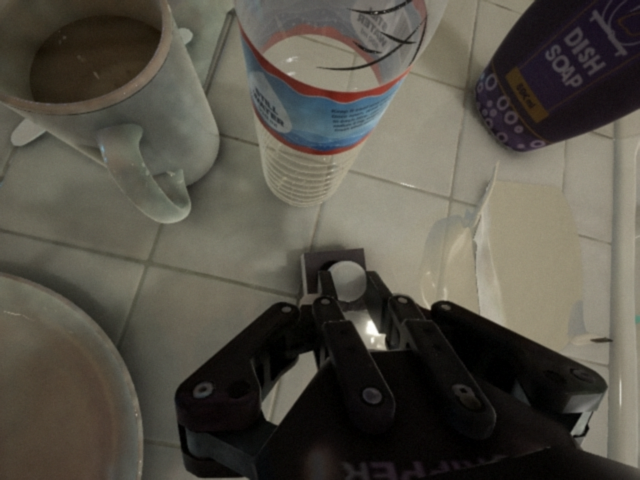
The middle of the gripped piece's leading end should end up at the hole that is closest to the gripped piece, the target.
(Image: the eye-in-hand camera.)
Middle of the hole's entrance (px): [335, 279]
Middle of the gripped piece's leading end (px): [344, 280]
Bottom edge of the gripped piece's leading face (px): [344, 300]
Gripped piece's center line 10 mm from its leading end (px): [347, 280]
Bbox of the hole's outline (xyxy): [316, 259, 355, 300]
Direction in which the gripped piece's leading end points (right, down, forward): [-0.11, 0.14, 0.98]
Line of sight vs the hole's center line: 11.6°
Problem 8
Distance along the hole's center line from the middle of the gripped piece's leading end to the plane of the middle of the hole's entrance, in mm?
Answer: Can't tell exactly from nearly end-on: about 0 to 5 mm. A side view would help.
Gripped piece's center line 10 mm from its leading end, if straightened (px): [347, 280]
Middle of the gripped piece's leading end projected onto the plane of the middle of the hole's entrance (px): [343, 280]
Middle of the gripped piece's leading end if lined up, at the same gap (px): [336, 279]
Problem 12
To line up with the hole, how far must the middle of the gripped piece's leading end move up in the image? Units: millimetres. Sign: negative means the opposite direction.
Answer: 0.7
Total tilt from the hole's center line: 1.9°
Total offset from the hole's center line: 5.0 mm
